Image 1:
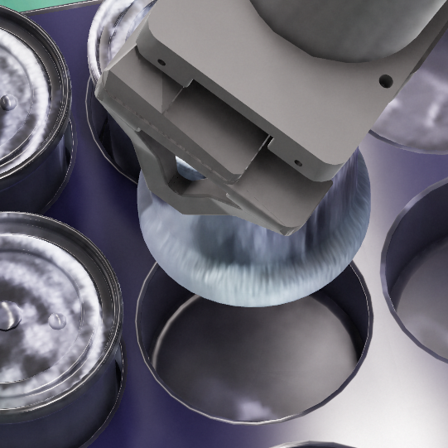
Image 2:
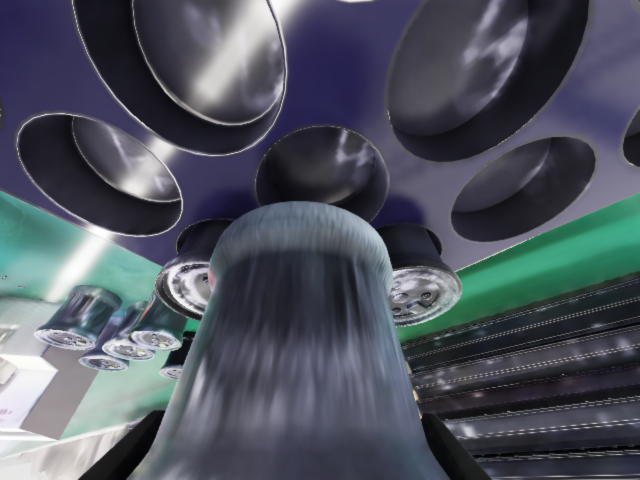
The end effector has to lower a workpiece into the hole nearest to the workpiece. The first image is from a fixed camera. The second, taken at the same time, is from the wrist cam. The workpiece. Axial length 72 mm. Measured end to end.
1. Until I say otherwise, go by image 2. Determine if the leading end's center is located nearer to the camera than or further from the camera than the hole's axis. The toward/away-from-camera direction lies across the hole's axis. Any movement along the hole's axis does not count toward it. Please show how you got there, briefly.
Image 2: leading end at (303, 267), hole at (321, 193)
Image 1: leading end at (254, 209), hole at (255, 319)
Let g be the gap along the axis, d the offset away from image 2's camera, and s the offset to the right in image 2
s ≈ -8.5 mm
In image 2 it looks 30.9 mm out along the axis: 0.56 g + 0.83 d + 0.05 s = 30.9
In image 1 it looks 1.4 mm across the axis (right is positive): -0.85 d - 0.53 s = 1.4
Solving: g = 50.5 mm, d = 3.7 mm
Answer: Further
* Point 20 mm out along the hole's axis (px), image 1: (253, 286)
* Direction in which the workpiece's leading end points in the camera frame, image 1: [-0.03, 0.50, 0.86]
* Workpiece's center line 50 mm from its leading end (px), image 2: (296, 408)
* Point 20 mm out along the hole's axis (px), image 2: (321, 215)
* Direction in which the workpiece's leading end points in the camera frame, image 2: [-0.01, -0.71, 0.71]
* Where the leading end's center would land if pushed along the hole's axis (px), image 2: (306, 198)
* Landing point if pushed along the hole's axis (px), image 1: (258, 294)
